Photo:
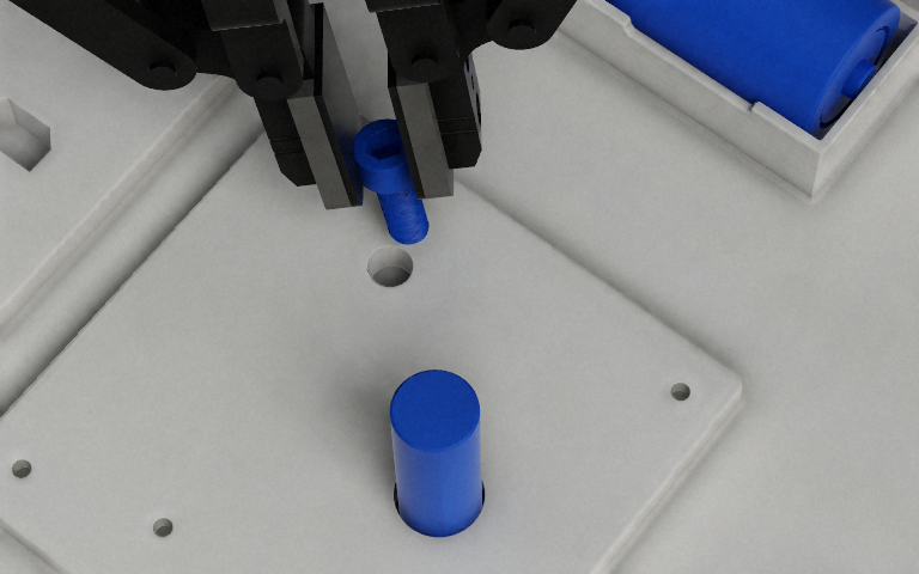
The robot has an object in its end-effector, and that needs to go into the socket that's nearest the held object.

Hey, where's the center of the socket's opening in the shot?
[390, 266]
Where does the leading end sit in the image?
[409, 228]
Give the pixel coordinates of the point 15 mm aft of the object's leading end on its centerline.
[395, 184]
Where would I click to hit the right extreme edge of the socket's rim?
[412, 264]
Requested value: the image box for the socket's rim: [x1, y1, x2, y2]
[367, 245, 412, 286]
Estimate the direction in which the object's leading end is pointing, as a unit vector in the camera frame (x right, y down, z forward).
[0.16, 0.56, 0.81]
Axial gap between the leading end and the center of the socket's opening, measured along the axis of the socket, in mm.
3 mm
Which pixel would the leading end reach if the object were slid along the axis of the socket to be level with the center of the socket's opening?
[409, 234]
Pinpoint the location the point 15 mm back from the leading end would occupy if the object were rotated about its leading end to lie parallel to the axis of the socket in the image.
[406, 193]
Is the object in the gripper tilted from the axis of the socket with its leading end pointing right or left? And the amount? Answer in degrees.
8 deg right
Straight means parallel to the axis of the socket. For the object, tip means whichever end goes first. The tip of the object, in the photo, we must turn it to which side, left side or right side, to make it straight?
left
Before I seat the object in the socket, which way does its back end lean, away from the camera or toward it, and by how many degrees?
Away from the camera, by 9 degrees.
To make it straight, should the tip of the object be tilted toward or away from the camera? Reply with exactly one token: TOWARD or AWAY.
AWAY
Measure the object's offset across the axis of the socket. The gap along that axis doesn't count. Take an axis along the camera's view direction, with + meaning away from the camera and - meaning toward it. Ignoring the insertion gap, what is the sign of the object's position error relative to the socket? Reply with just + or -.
+
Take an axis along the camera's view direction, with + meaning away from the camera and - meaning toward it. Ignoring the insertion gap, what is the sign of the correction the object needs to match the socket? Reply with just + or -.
-
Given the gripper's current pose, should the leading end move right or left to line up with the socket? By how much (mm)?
4 mm left
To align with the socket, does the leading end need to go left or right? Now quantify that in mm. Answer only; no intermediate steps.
4 mm left
